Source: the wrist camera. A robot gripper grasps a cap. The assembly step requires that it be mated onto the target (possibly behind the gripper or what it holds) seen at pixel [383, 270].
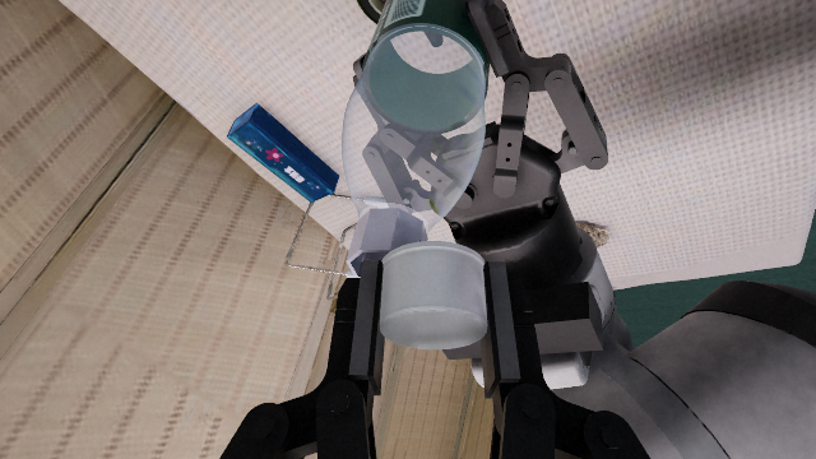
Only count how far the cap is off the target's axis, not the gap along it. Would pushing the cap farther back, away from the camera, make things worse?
No
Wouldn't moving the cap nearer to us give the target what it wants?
No
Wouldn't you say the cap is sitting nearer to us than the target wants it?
Yes
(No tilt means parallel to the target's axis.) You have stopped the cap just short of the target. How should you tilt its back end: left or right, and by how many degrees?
Left, 7°
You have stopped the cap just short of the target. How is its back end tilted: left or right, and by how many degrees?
Right, 7°
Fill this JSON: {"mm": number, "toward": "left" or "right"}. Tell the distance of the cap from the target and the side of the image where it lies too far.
{"mm": 16, "toward": "right"}
